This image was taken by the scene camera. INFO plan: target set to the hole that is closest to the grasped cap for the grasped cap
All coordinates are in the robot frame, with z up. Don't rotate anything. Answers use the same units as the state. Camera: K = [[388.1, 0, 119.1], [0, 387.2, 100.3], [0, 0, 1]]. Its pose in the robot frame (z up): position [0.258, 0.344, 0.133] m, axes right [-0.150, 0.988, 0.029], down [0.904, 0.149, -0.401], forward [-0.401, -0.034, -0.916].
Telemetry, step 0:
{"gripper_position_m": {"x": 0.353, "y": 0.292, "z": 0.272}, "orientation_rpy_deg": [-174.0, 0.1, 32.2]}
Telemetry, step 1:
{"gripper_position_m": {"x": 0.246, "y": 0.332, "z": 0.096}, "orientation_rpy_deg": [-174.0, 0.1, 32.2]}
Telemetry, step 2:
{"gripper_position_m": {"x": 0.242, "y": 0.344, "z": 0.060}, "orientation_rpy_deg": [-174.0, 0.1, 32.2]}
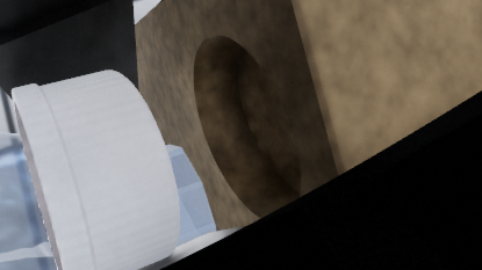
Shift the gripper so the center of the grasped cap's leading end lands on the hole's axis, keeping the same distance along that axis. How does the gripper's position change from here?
{"x": 0.001, "y": 0.000, "z": 0.002}

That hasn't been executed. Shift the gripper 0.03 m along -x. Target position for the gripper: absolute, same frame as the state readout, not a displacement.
{"x": 0.212, "y": 0.344, "z": 0.060}
